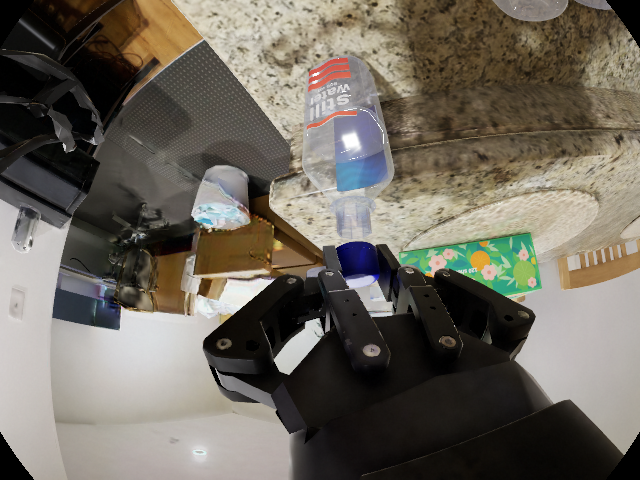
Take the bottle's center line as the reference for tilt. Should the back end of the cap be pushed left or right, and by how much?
Left, 3°

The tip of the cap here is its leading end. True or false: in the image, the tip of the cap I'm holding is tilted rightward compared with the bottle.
False

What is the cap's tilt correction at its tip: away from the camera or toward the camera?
The tip needs 11° toward the camera.

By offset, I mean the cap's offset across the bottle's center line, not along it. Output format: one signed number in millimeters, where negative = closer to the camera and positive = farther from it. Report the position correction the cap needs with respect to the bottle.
-2.8

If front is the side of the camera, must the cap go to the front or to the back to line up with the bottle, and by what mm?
To the front, 2.8 mm.
